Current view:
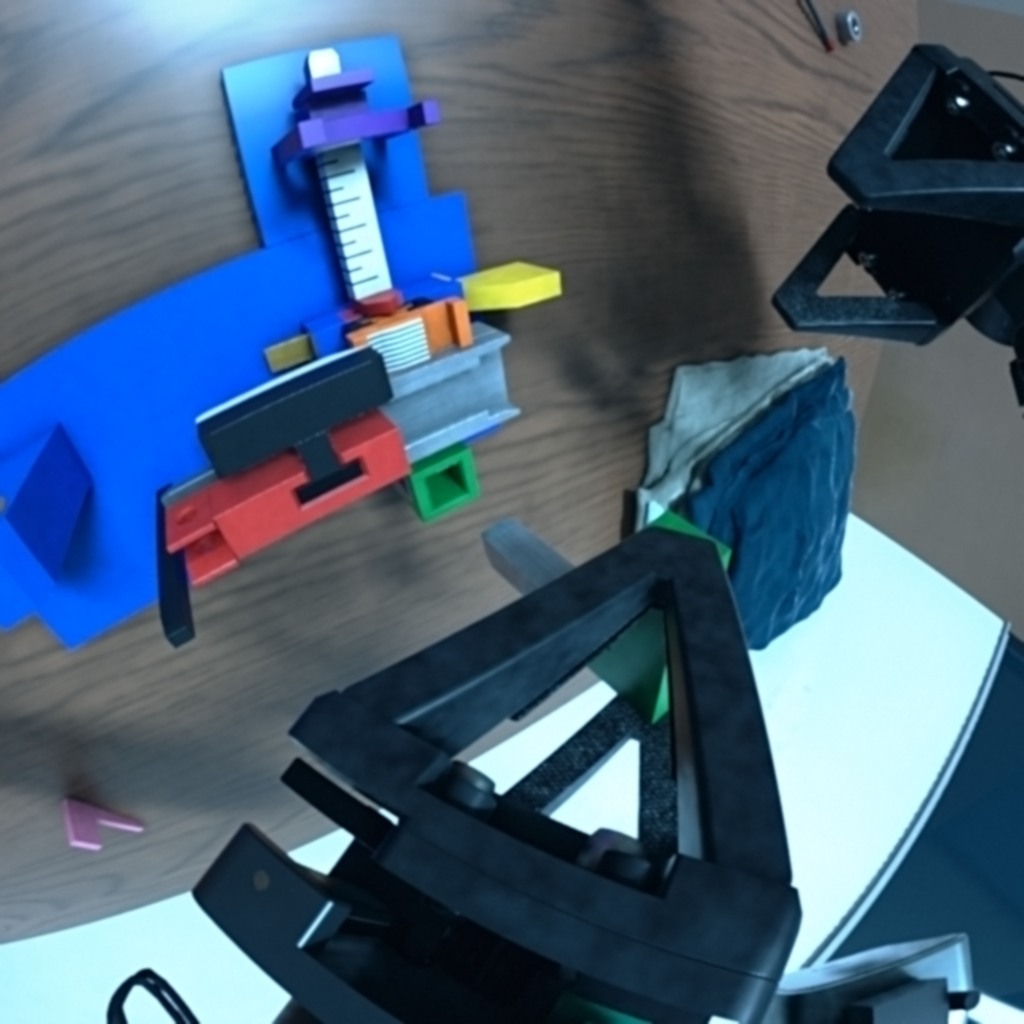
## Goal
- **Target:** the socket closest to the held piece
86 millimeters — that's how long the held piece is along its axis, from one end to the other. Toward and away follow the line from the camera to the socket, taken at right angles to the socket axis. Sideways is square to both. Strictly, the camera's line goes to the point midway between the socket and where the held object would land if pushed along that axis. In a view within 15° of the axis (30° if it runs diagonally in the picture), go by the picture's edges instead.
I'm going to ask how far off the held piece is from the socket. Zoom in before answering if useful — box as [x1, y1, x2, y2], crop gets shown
[370, 390, 590, 610]
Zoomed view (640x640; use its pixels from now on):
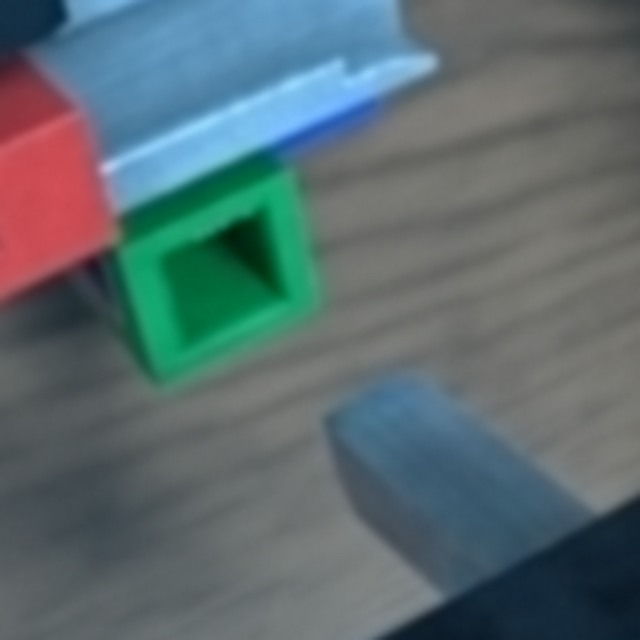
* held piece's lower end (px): (363, 425)
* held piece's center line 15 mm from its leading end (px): (437, 488)
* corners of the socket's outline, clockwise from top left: (156, 260), (265, 207), (286, 302), (184, 354)
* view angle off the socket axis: 41°
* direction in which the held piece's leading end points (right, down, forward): [-0.60, -0.47, 0.64]
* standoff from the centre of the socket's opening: 27.4 mm
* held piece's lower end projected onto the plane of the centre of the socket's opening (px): (258, 318)
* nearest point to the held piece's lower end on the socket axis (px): (329, 388)
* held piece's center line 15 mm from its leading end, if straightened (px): (430, 492)

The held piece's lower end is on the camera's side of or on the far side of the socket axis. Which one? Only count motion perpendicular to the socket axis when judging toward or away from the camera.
far side

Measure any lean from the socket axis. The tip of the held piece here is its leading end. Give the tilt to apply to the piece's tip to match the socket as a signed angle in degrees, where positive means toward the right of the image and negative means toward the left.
+3°
